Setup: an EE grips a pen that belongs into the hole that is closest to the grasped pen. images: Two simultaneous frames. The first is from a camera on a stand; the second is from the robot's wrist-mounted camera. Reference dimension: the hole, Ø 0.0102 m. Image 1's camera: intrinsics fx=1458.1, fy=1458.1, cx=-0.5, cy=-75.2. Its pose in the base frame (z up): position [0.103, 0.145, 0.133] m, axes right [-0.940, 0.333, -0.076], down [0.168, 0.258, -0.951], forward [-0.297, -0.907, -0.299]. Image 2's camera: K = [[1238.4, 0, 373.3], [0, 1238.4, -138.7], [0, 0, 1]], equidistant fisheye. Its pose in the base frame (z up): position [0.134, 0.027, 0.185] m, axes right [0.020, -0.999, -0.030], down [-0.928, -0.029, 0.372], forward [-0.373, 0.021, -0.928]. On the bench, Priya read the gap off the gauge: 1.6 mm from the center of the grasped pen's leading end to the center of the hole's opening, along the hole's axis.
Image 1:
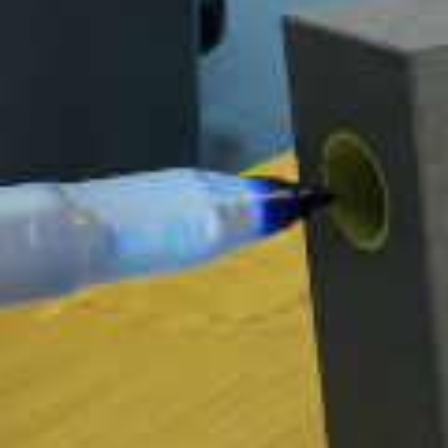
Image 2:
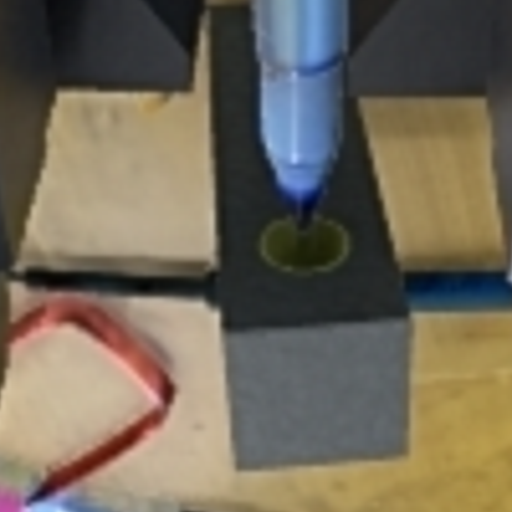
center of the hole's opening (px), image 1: [355, 189]
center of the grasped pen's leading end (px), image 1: [341, 193]
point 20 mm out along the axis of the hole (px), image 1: [164, 239]
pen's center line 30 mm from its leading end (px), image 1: [43, 241]
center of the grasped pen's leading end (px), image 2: [304, 234]
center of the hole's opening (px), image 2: [304, 243]
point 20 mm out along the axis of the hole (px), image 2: [301, 110]
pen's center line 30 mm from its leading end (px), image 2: [302, 36]
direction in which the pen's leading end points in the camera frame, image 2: [-0.03, 0.89, 0.45]
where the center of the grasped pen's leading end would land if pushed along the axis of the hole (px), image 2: [304, 243]
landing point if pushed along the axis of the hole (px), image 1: [355, 190]
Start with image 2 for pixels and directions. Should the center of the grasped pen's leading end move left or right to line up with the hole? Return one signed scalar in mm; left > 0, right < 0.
-0.1
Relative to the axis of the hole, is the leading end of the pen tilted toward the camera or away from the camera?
away
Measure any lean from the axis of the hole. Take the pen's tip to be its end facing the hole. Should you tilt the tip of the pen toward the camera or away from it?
toward
